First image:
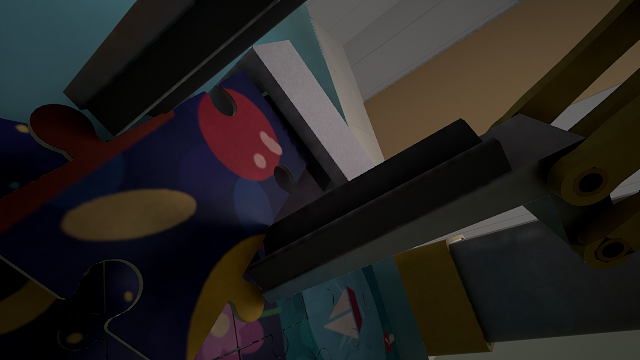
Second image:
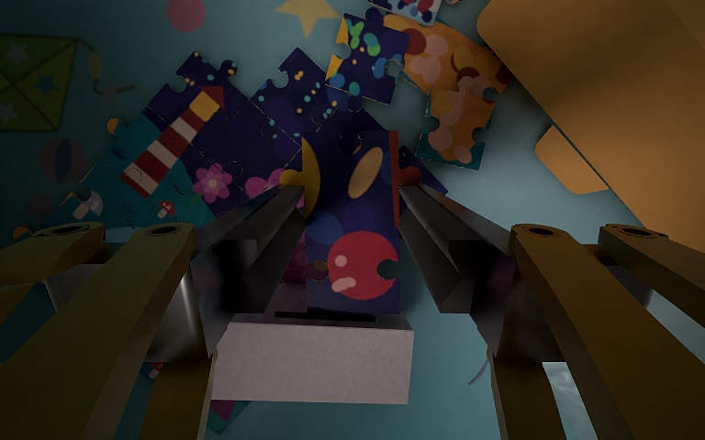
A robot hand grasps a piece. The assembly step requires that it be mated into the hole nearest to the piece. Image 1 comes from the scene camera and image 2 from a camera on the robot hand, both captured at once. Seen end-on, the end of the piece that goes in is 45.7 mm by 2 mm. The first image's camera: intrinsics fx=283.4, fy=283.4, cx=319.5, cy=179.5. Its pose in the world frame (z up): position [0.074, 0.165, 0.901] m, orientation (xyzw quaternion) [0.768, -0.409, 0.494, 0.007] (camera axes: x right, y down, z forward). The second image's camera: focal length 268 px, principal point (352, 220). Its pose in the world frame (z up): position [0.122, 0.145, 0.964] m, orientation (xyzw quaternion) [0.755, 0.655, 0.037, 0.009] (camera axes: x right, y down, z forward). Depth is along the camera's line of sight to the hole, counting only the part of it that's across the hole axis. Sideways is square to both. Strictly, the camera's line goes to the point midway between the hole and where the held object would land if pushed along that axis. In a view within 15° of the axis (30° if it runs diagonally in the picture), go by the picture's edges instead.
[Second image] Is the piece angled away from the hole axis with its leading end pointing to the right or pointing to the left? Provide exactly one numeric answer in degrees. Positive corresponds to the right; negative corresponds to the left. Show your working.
Leading end at (353, 314)
50 mm back along its center line: (351, 212)
If it were straight, that would be at (362, 213)
The difference has a component of 10.4 px to the left
At about 2.08 px/mm, that's 10.4 / 2.08 = 5.0 mm
Its rear end leans asin(5.0 / 50) = 6° that way, so its leading end points to the right
=> 6
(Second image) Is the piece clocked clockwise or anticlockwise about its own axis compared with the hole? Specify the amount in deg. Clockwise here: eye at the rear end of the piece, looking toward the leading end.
4° clockwise
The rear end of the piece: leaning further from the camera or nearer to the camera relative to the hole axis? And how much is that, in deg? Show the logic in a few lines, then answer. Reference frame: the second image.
If it were straight, the piece would be seen about 67° from end-on
It's seen about 68° from end-on
Its rear end leans 68 - 67 = 1° further from the camera, so its leading end points nearer to the camera
=> 1° further
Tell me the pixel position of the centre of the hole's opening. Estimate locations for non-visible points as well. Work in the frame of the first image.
(296, 144)
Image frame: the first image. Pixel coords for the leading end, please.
(277, 119)
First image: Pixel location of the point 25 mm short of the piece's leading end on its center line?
(250, 146)
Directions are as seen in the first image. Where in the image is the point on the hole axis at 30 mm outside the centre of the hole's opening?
(264, 176)
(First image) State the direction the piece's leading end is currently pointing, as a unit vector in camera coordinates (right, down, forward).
[0.27, -0.56, 0.78]
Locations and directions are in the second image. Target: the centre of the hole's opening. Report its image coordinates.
(326, 316)
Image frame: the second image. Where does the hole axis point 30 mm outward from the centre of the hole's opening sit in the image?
(330, 256)
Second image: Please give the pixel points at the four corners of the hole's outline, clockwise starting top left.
(275, 311), (376, 316), (378, 322), (271, 317)
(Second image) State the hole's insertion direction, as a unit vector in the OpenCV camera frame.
[-0.08, 1.00, 0.06]
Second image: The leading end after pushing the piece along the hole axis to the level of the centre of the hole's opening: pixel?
(353, 319)
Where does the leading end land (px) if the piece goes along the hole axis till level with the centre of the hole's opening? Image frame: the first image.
(279, 117)
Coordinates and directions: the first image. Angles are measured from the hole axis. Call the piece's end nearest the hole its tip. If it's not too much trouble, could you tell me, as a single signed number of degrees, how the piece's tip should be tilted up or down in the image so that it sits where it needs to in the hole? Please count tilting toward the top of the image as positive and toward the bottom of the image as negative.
-6°
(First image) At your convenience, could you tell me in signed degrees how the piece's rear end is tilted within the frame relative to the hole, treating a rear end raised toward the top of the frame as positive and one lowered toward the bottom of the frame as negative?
-6°
